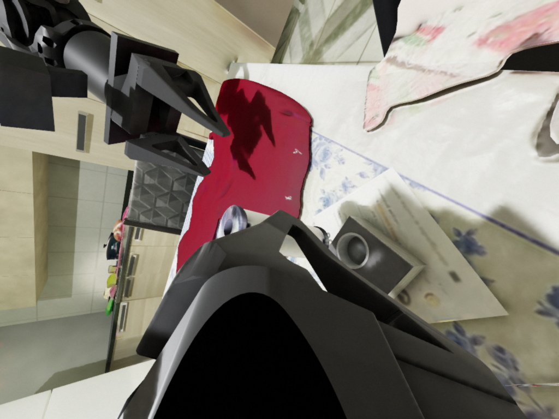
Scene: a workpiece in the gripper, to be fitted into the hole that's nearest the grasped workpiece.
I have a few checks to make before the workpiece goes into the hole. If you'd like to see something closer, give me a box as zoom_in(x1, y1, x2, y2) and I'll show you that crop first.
zoom_in(220, 169, 470, 419)
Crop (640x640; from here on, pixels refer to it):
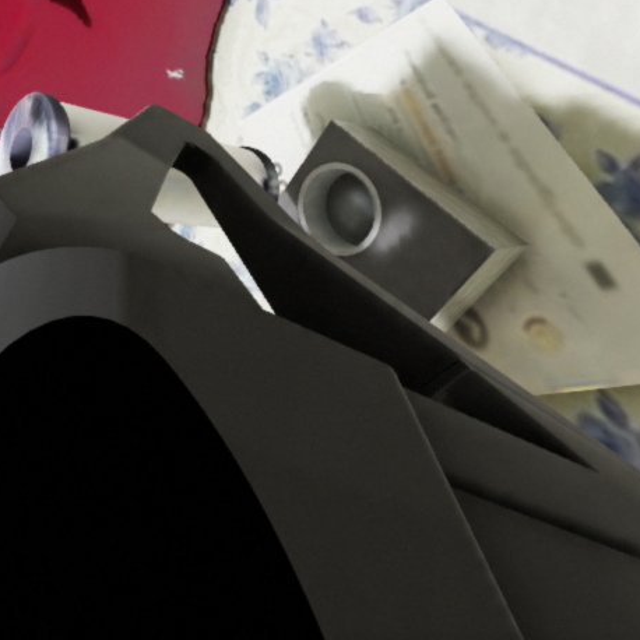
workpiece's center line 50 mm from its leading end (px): [67, 158]
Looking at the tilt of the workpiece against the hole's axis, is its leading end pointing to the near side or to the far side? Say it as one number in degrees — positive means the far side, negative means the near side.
1
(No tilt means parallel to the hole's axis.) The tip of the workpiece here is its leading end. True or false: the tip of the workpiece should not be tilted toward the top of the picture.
False
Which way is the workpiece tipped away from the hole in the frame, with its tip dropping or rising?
dropping
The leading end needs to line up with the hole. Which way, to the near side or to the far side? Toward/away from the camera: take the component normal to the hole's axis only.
near side
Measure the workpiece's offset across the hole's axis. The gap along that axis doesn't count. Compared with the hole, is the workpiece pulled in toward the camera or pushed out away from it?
Pushed out
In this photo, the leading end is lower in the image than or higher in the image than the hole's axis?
higher
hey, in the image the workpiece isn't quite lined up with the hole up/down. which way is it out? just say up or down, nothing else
up
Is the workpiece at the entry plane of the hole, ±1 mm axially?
no
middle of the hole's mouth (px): [336, 208]
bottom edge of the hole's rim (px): [339, 249]
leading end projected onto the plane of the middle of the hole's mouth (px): [326, 191]
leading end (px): [245, 189]
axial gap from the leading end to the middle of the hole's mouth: 34.5 mm
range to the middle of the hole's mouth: 15.3 cm
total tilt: 6°
